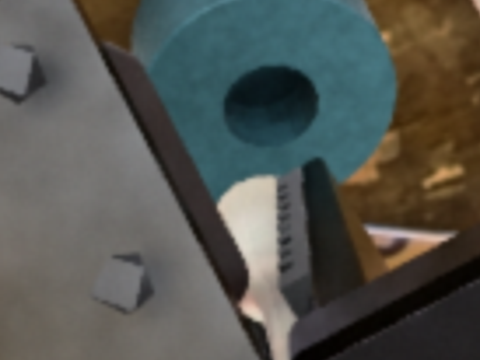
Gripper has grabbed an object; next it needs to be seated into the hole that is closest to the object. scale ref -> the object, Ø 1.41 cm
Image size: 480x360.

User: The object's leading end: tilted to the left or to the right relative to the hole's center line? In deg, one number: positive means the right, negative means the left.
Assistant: 0
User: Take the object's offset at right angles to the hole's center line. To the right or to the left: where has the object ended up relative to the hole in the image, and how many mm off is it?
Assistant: To the left, 6 mm
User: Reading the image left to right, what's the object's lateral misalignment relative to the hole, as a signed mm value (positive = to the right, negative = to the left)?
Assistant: -6 mm
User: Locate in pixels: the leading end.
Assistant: (261, 215)
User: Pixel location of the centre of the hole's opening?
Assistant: (270, 107)
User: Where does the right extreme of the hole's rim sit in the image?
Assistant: (318, 94)
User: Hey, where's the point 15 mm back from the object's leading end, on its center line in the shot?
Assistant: (276, 278)
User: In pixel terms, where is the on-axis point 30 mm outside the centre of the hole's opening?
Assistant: (302, 213)
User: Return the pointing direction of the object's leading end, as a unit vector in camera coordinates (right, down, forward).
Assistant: [-0.17, -0.56, 0.81]
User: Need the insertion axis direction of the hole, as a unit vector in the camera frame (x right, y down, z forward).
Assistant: [-0.18, -0.57, 0.80]
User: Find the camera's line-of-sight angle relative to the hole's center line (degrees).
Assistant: 33
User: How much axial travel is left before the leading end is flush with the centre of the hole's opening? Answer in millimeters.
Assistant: 29 mm
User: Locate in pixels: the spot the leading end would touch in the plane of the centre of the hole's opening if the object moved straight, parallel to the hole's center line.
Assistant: (236, 113)
